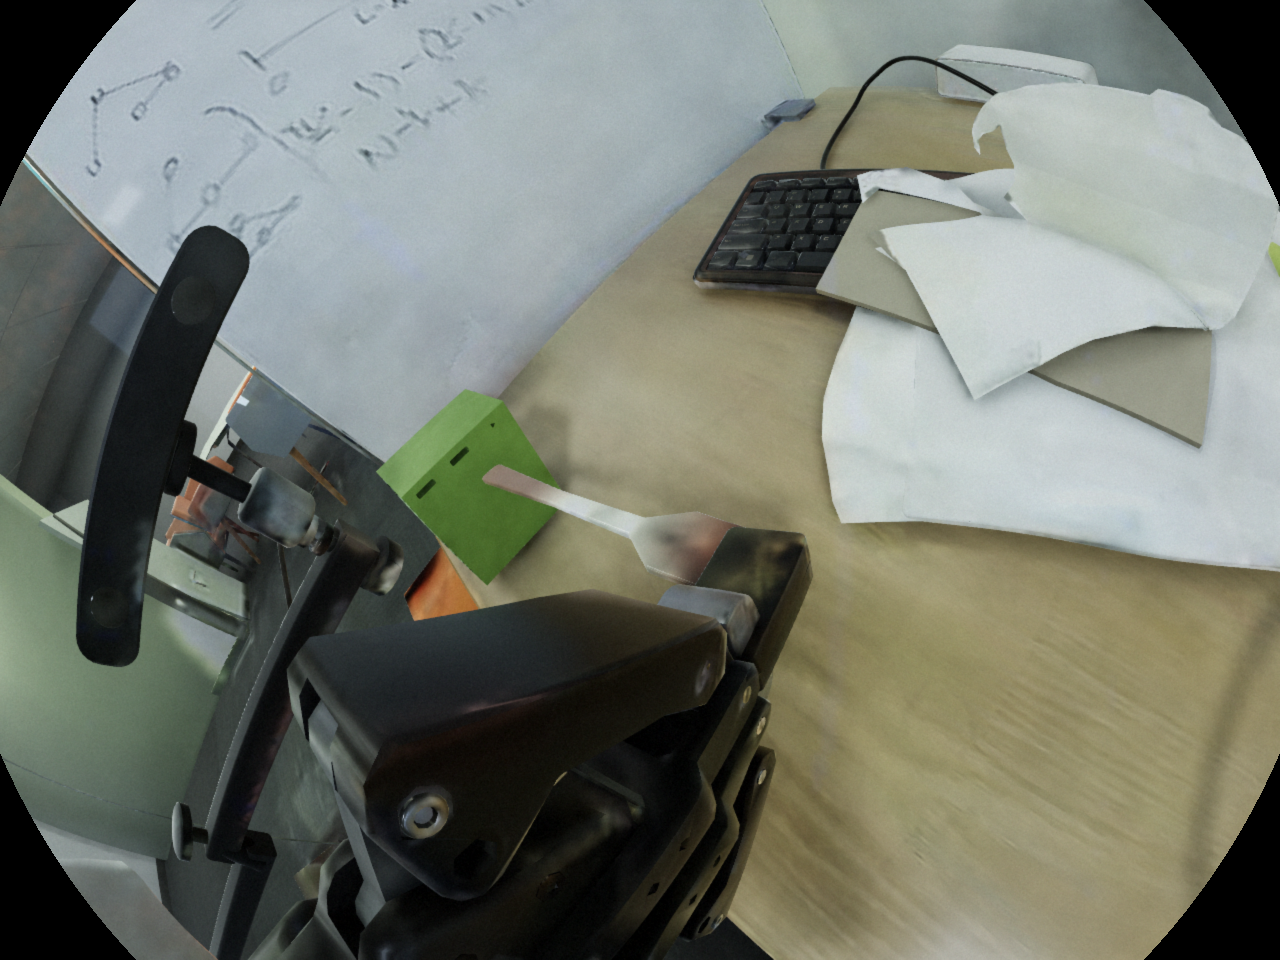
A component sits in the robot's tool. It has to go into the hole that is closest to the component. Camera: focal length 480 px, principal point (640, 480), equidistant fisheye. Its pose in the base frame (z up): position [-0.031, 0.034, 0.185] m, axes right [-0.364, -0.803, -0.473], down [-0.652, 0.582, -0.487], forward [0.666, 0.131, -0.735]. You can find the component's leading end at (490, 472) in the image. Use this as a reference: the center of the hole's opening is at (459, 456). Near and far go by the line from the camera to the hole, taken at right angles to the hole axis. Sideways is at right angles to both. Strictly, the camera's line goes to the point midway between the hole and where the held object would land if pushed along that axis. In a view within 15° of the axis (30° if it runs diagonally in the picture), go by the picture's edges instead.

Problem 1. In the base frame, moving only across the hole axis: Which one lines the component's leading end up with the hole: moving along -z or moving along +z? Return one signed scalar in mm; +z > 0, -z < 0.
3

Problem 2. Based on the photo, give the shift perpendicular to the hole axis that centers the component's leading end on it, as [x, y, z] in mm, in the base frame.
[-0.4, 0.8, 3.3]

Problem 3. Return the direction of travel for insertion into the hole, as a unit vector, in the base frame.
[0.87, 0.49, 0.00]

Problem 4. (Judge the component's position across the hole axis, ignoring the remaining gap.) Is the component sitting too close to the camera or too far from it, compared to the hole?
Too far

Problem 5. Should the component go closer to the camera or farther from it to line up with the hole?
Closer

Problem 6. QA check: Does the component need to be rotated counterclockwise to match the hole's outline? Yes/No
Yes

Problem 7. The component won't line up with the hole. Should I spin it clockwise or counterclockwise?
Spin it 5.5° counterclockwise.

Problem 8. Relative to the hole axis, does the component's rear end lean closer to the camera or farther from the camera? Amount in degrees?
Closer, 6.1°

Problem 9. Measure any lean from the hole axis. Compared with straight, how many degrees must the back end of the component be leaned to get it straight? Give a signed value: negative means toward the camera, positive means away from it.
+6.1°

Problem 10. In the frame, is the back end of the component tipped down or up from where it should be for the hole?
up

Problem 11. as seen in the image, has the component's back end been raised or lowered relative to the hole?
it's been raised.
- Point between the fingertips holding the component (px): (774, 550)
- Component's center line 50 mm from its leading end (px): (545, 494)
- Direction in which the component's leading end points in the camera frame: [-0.68, -0.18, 0.71]
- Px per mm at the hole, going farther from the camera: 1.7
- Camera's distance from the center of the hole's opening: 25.5 cm
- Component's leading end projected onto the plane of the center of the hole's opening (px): (464, 457)
